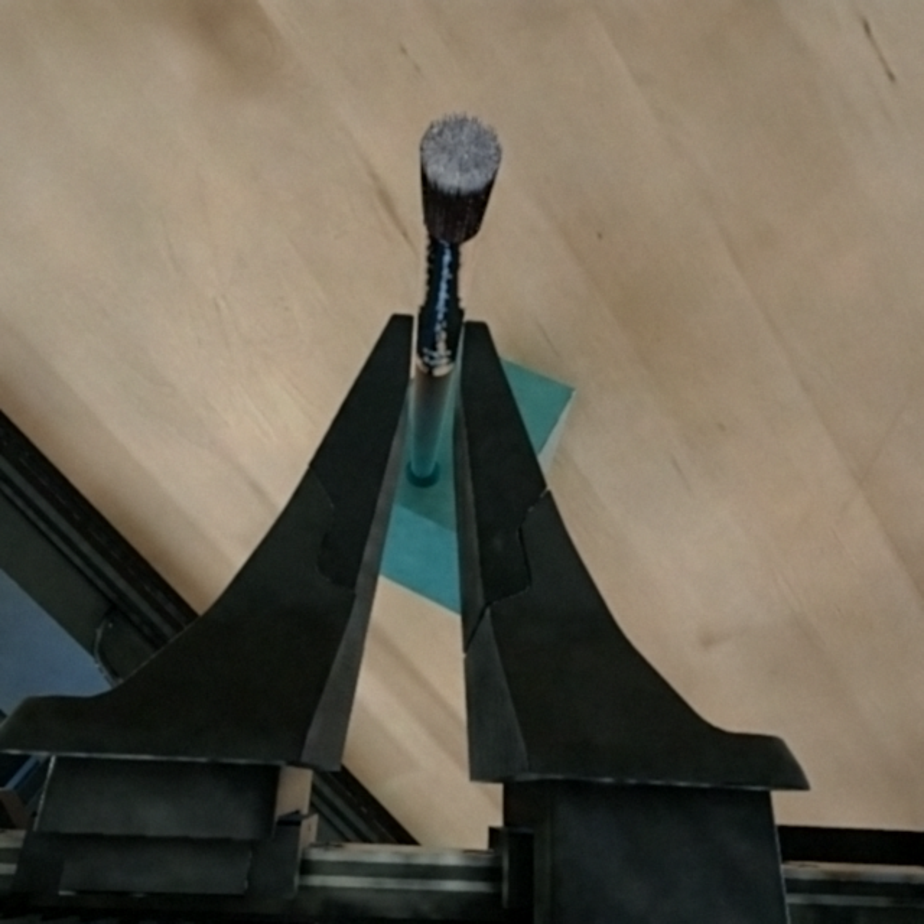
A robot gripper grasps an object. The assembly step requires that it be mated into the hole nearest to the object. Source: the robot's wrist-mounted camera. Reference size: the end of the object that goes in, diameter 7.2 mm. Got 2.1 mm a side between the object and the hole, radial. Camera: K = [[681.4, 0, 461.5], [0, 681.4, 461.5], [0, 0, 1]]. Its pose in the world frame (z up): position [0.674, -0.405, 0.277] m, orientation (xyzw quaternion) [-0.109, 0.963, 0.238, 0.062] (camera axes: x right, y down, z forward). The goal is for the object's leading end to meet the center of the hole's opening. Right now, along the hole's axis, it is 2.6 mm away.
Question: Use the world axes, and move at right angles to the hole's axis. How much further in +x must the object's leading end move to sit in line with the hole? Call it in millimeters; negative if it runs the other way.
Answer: 0
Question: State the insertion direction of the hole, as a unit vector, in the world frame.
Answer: [0.00, 0.90, -0.43]
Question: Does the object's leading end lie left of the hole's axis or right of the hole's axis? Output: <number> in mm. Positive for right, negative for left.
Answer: 0
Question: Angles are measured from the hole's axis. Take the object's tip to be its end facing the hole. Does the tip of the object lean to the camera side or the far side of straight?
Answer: It leans to the far side, by 21°.
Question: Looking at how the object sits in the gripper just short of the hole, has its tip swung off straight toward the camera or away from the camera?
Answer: Its tip has swung 21° away from the camera.
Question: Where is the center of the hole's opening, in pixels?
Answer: (423,472)
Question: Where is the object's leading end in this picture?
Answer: (422,468)
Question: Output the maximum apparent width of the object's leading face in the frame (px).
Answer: 22
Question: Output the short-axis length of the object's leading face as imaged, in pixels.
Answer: 21
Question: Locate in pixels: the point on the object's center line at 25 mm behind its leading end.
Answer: (425,444)
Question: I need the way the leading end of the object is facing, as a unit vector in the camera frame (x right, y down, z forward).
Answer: [-0.09, 0.25, 0.96]
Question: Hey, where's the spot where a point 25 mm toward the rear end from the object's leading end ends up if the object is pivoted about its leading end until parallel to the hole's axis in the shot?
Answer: (426,413)
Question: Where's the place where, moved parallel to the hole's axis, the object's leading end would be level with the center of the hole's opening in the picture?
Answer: (421,473)
